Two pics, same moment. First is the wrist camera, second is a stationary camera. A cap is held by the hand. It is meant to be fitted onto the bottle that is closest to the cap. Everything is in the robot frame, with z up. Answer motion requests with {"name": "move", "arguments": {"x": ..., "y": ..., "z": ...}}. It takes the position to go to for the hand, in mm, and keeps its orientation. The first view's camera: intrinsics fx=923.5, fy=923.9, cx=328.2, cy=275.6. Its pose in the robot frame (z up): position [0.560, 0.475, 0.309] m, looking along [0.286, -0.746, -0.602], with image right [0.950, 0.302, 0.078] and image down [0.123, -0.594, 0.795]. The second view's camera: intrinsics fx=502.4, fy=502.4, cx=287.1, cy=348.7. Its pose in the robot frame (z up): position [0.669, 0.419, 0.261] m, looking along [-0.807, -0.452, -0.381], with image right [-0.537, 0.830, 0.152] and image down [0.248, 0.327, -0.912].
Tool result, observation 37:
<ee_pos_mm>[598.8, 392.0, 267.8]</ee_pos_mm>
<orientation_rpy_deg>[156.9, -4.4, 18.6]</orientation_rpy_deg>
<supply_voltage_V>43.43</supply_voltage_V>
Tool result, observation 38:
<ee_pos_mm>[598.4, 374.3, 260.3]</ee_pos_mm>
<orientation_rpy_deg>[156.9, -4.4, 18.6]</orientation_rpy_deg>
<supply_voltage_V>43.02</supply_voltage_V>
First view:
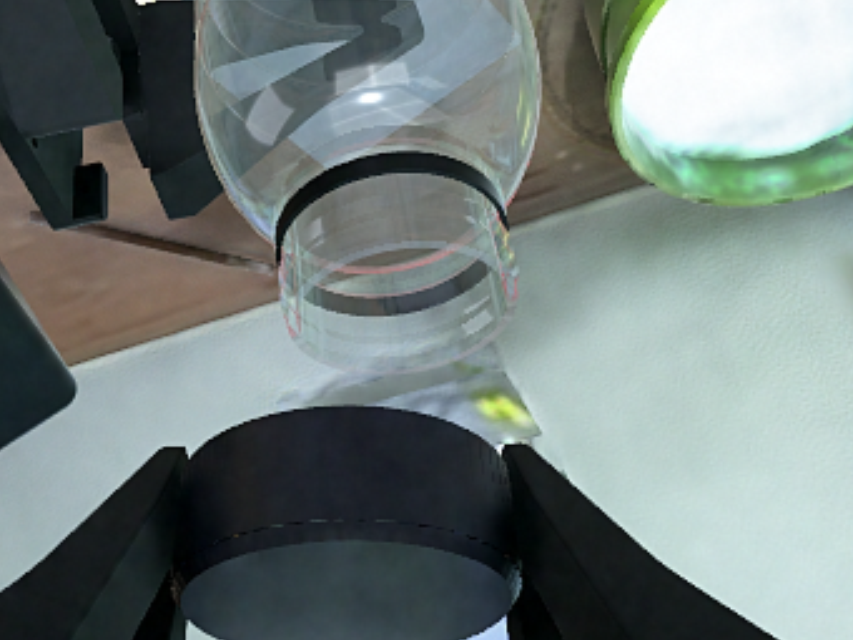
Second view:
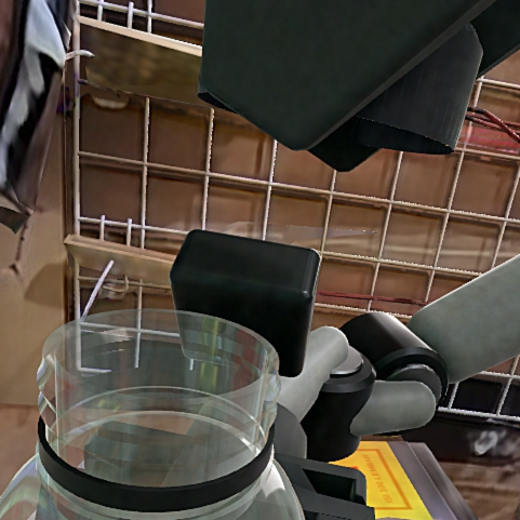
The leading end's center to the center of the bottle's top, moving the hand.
{"name": "move", "arguments": {"x": 615.6, "y": 361.8, "z": 224.1}}

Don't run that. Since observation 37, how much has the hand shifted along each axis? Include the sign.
[-0.4, -17.7, -7.5]

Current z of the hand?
260.3
